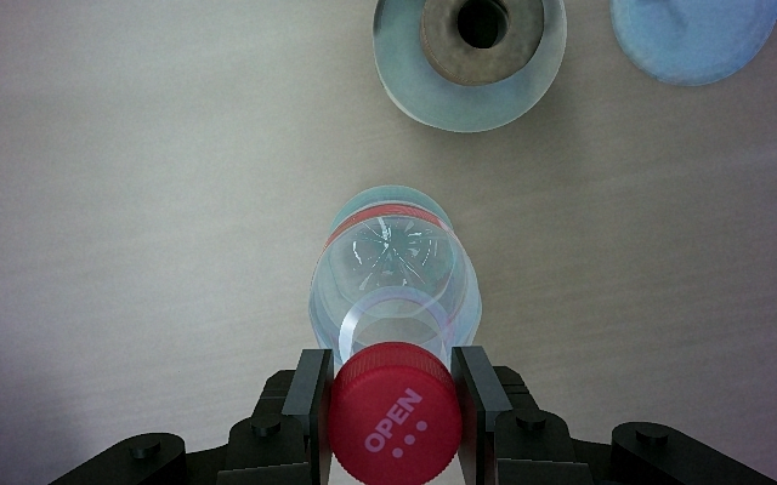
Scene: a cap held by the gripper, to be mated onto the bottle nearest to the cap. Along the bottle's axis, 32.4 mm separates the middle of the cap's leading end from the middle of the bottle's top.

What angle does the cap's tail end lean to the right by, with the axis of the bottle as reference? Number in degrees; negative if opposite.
+0.5

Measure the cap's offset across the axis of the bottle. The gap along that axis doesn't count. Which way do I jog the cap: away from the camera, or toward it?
toward

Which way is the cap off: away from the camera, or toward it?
away

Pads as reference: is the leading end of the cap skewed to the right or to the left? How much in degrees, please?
Right, 0.1°

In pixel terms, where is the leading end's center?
(393, 401)

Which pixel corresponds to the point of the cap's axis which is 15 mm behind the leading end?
(395, 431)

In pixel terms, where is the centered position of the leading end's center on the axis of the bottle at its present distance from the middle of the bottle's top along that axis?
(399, 391)

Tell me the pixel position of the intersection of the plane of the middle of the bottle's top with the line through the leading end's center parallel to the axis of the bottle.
(391, 351)

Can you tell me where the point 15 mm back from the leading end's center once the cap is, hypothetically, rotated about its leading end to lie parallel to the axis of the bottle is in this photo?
(394, 432)

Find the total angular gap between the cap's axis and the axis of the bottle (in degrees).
0.8°
